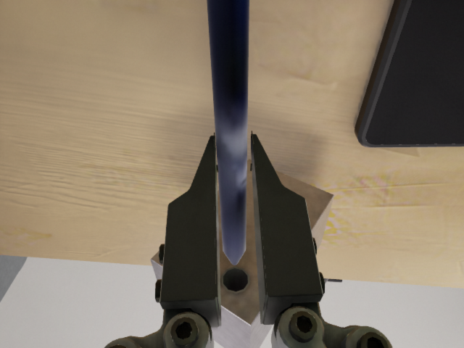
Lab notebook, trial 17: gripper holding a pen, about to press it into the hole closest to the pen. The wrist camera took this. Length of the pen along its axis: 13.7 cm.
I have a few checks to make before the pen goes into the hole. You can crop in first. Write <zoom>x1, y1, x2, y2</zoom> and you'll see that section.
<zoom>150, 210, 270, 330</zoom>
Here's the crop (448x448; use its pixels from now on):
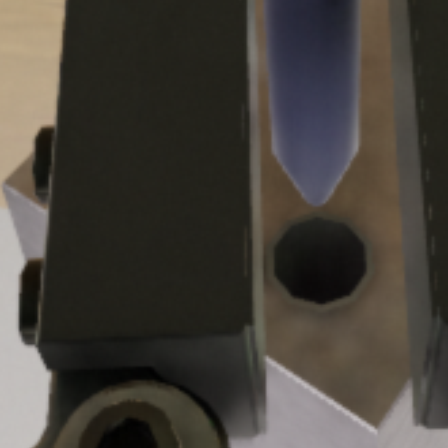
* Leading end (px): [316, 195]
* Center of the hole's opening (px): [319, 259]
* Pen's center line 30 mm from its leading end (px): [313, 49]
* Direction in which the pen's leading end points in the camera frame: [0.02, 0.73, 0.68]
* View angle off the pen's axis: 33 deg

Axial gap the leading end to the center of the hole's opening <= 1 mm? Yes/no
No
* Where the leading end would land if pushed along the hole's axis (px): [317, 222]

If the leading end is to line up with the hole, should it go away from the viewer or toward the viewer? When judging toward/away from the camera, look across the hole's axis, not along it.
Toward
